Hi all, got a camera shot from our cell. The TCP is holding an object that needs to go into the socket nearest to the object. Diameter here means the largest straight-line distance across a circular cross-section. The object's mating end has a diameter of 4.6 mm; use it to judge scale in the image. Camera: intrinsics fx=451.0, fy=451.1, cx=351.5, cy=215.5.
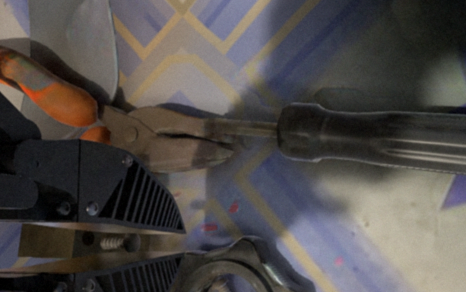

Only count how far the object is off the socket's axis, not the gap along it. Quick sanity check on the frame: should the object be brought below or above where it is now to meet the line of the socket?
Above

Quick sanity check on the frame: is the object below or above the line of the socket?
Below

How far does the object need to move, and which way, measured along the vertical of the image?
2.1 mm toward the top

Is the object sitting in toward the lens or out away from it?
in

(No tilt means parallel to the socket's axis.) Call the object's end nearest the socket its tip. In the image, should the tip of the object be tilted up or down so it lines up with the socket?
up

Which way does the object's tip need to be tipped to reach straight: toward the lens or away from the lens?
Away from the lens, by 5°.

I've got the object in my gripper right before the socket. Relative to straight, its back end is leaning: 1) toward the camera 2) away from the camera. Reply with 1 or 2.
2
